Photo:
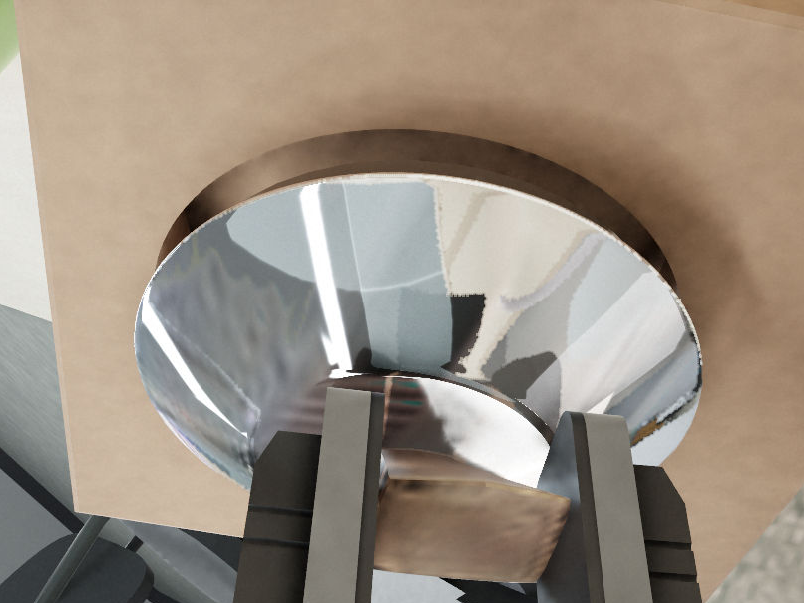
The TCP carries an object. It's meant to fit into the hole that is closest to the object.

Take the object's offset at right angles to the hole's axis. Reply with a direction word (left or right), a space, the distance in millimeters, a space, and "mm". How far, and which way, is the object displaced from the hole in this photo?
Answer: right 0.8 mm
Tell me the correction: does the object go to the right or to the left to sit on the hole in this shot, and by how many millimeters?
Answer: To the left, 0.8 millimeters
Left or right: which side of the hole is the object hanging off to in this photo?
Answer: right
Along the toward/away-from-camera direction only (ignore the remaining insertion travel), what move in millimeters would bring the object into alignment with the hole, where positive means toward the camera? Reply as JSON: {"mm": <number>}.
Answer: {"mm": -8.7}
